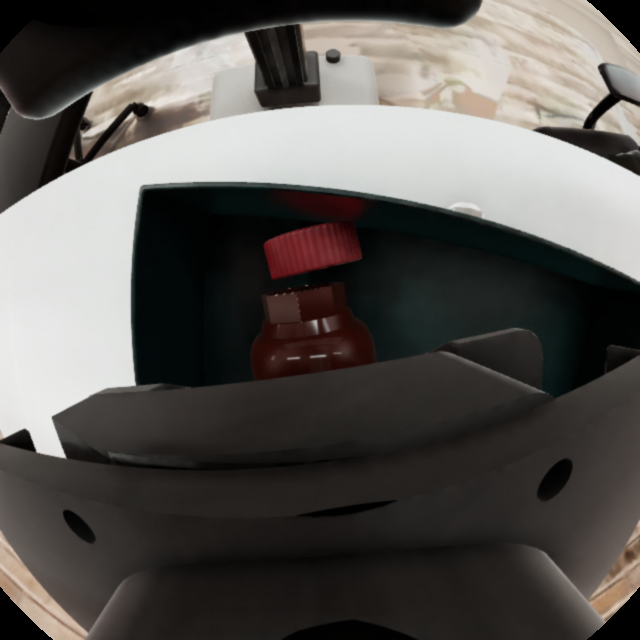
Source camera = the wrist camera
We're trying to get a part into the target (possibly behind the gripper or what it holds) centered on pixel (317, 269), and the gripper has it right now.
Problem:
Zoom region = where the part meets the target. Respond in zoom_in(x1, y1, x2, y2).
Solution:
zoom_in(220, 210, 410, 400)
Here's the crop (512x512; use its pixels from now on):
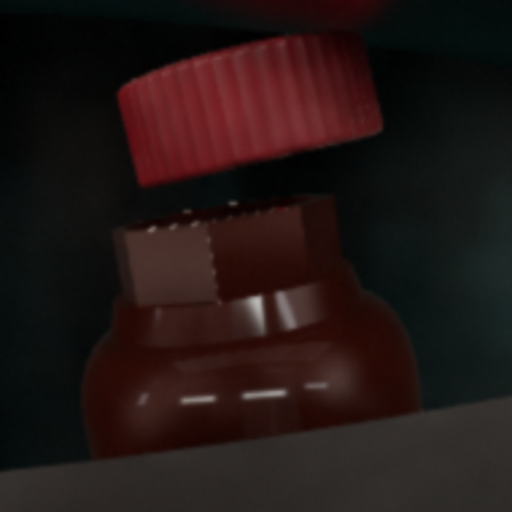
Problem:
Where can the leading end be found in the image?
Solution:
(220, 210)
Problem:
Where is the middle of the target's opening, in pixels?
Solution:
(262, 159)
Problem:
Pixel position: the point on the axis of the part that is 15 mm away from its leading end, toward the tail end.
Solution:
(238, 324)
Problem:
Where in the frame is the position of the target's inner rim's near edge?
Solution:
(266, 160)
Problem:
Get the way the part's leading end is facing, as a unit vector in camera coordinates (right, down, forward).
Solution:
[-0.15, -0.97, -0.18]
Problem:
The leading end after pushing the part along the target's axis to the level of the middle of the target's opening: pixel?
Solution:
(210, 172)
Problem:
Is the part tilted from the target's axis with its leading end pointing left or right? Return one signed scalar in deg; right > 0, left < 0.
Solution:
+5
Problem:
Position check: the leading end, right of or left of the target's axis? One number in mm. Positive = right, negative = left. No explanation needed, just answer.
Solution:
-7.0
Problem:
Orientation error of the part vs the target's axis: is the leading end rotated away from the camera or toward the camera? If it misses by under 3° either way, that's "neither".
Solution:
neither
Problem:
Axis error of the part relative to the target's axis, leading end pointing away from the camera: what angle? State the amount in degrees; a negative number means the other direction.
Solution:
0
